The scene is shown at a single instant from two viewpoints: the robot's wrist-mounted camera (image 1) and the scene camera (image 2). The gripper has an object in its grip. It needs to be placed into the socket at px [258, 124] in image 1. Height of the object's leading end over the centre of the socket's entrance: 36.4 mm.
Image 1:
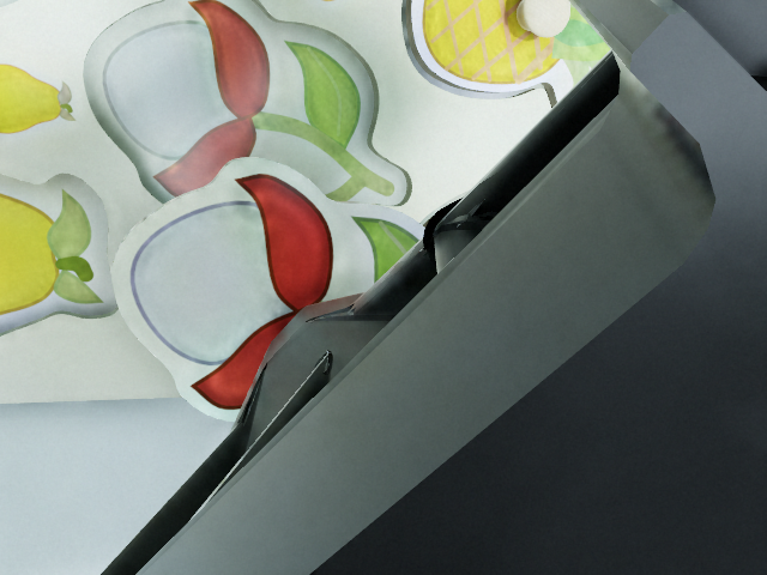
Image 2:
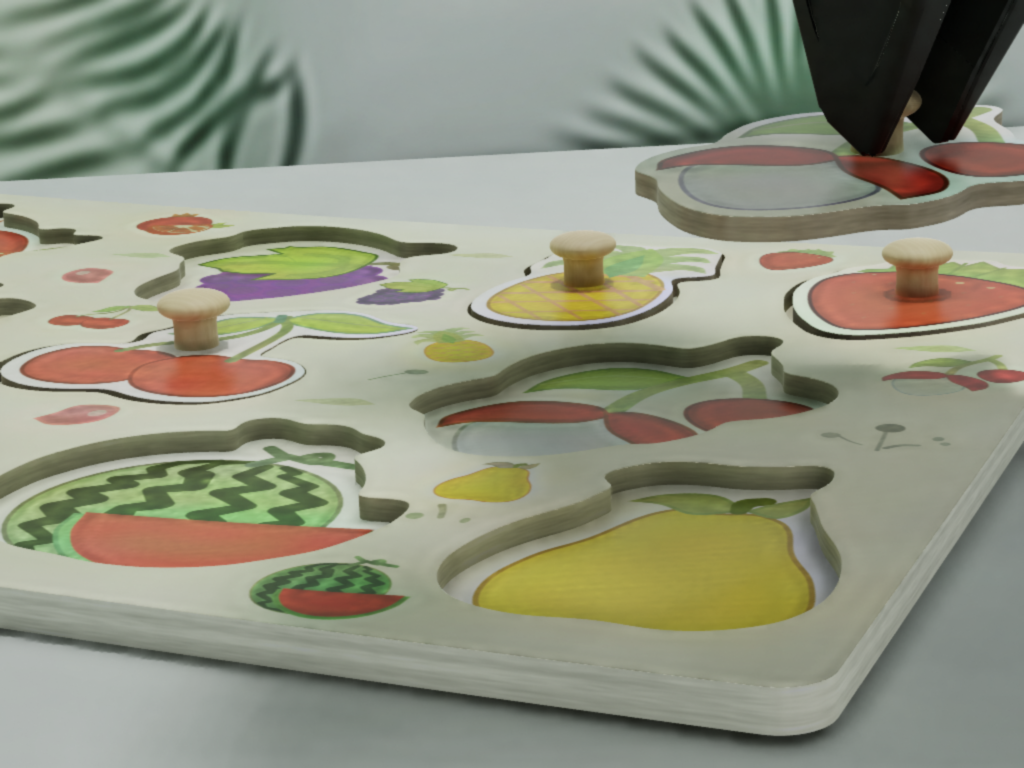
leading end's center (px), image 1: [312, 315]
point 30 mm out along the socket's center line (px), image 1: [293, 121]
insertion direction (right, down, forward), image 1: [-0.37, -0.17, 0.92]
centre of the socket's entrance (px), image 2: [619, 392]
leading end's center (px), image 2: [853, 178]
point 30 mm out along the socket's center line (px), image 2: [615, 212]
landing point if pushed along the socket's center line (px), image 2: [850, 405]
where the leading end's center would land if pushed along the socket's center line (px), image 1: [269, 285]
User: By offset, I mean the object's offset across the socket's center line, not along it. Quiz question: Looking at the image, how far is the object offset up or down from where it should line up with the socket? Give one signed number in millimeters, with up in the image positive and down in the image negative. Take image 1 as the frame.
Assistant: -38 mm
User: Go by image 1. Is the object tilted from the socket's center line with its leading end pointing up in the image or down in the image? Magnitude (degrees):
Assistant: 1° up
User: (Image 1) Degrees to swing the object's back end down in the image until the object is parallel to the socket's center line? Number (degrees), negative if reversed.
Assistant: -1
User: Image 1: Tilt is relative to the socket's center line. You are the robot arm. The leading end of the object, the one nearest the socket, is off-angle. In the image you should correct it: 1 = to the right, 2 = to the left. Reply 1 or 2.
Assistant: 2
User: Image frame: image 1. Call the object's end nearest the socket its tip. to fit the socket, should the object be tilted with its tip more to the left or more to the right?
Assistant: left
